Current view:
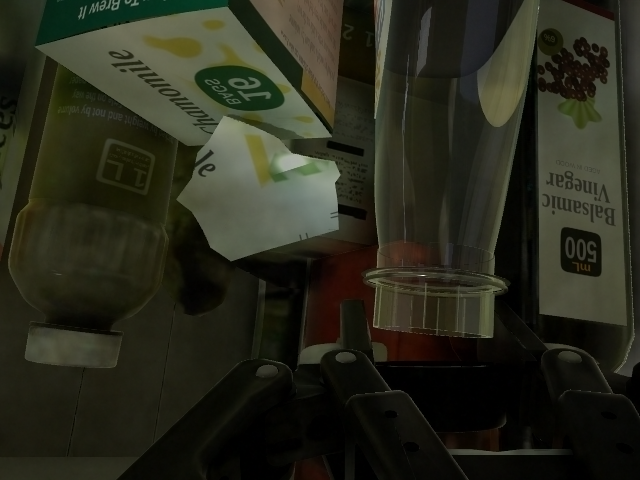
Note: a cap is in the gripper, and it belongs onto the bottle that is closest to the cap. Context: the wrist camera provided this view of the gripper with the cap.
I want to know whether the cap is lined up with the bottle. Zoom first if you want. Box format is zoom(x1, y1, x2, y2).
zoom(380, 270, 580, 470)
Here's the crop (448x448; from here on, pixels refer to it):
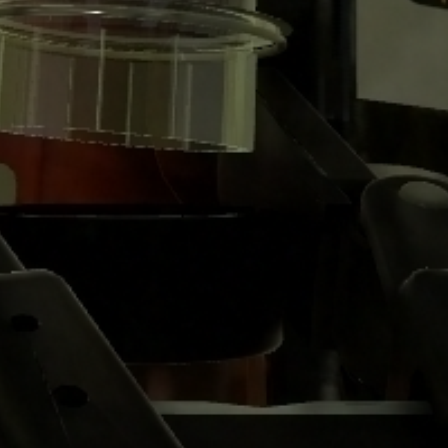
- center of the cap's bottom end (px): (113, 208)
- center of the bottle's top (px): (113, 139)
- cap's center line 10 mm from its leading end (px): (116, 289)
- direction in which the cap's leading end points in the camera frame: [0.00, -0.98, 0.19]
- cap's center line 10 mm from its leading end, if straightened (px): (108, 288)
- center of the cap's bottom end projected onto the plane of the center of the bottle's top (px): (117, 138)
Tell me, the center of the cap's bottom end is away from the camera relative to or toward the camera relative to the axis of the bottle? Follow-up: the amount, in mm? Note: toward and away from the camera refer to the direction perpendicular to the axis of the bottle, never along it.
Can't tell exactly from this view: somewhere between 6.0 mm toward and 19.0 mm away. A closer look or another angle would help.
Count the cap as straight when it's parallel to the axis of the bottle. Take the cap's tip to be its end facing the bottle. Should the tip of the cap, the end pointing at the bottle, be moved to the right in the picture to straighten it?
Yes
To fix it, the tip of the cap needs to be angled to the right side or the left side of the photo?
It needs to be angled to the right side.
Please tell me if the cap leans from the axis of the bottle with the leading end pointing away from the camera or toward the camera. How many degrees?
2° toward
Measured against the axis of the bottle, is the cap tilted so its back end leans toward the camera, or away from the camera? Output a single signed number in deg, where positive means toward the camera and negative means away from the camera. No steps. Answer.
-2
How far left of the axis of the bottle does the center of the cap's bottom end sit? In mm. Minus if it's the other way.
-0.5
